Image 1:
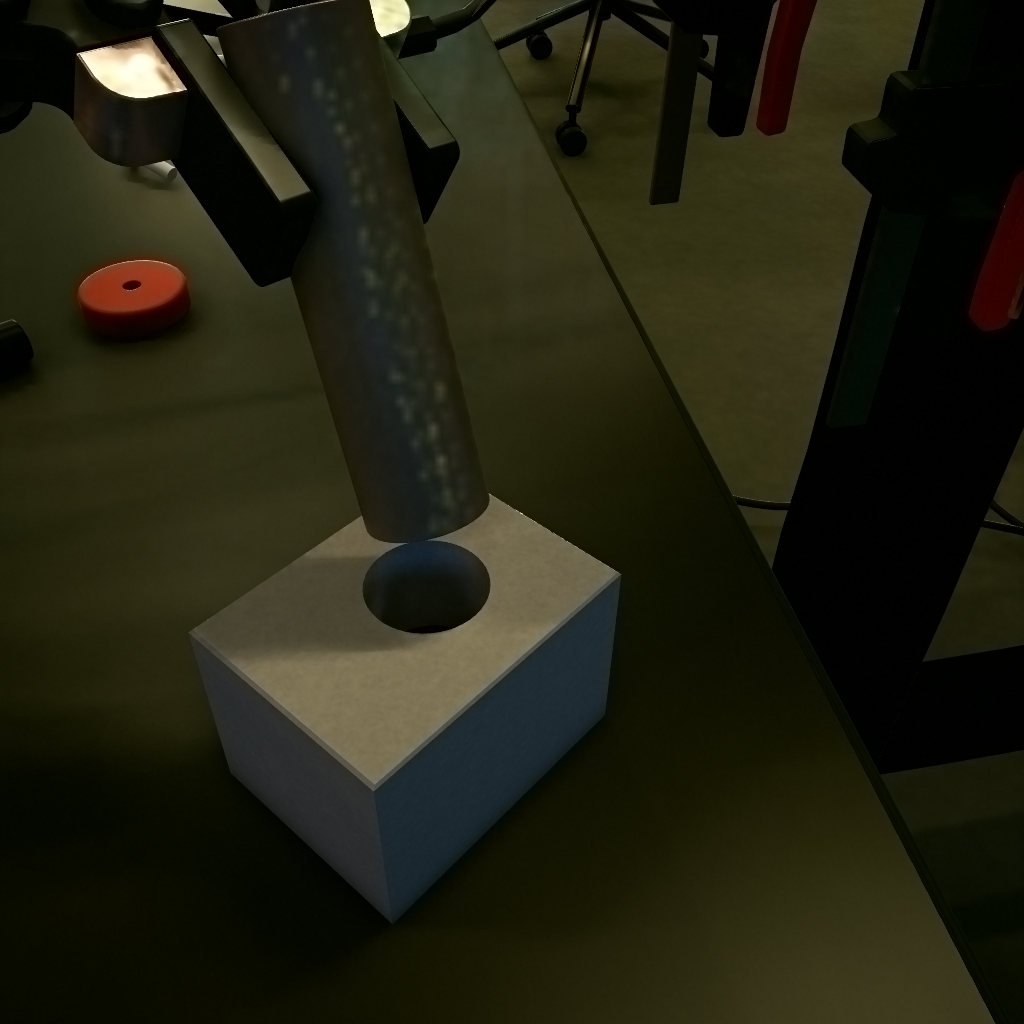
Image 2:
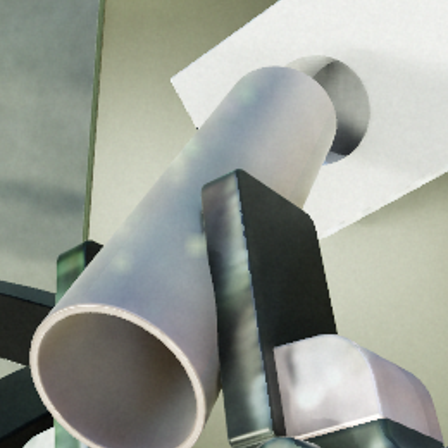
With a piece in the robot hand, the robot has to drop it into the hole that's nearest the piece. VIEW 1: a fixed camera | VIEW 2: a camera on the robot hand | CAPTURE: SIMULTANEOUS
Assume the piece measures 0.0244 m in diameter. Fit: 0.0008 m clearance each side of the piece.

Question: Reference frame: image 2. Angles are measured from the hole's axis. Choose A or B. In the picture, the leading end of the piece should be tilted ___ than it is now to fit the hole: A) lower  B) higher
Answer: A
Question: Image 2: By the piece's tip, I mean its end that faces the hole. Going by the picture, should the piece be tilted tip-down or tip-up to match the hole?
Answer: tip-down
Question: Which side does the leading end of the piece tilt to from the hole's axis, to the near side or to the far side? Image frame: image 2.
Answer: far side
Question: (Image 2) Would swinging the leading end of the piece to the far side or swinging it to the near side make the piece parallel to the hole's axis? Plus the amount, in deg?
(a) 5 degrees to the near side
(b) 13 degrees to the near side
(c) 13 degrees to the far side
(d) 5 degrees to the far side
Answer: a
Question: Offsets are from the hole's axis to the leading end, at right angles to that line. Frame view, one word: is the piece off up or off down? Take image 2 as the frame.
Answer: down
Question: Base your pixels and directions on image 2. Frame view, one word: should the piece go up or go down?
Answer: up
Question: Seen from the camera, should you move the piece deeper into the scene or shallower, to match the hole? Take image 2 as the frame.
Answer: Shallower
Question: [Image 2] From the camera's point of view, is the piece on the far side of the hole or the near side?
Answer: The far side
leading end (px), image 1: [428, 512]
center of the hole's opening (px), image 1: [426, 584]
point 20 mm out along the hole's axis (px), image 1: [422, 512]
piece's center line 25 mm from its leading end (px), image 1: [395, 391]
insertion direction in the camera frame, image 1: [-0.01, 0.73, 0.68]
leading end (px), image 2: [279, 118]
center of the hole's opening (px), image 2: [315, 110]
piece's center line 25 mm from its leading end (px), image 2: [249, 168]
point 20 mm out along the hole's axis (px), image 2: [283, 113]
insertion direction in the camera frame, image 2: [0.52, -0.01, 0.85]
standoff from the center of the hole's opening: 18.5 mm
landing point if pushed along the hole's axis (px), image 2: [309, 115]
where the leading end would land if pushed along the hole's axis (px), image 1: [432, 579]
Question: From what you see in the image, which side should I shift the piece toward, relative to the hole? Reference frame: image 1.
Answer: The left
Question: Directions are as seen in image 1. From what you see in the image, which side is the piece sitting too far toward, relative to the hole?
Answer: The right
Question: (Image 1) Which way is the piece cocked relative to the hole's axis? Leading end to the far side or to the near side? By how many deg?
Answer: 19 degrees to the near side
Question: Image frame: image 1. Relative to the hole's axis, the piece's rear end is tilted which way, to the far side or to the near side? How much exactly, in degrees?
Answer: 19 degrees to the far side
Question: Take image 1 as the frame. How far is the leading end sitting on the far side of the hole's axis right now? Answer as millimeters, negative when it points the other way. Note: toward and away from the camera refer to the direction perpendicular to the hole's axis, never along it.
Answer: 1.5
